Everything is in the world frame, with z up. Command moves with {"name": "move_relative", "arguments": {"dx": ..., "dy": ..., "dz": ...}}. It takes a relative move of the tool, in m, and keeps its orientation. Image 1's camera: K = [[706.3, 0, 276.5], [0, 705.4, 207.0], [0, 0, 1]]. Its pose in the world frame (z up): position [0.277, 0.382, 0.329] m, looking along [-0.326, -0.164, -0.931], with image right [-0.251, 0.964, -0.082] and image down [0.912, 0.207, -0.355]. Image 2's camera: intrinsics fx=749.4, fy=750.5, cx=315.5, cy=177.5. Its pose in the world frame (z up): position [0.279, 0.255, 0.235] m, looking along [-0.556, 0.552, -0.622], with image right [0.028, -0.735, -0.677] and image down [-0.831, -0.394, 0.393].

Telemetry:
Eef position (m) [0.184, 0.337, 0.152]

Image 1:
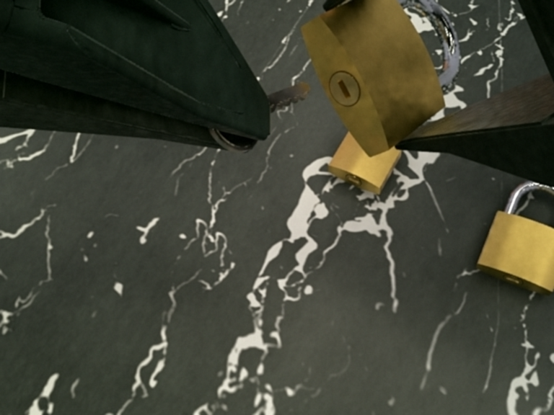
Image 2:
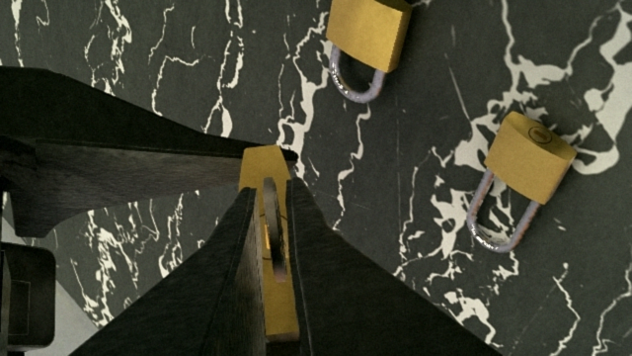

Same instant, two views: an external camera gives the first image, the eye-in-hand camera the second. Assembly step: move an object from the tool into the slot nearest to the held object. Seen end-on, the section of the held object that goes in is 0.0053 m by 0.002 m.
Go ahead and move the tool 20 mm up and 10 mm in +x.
{"name": "move_relative", "arguments": {"dx": 0.010, "dy": 0.000, "dz": 0.020}}
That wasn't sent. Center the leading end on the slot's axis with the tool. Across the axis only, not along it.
{"name": "move_relative", "arguments": {"dx": 0.003, "dy": 0.006, "dz": -0.001}}
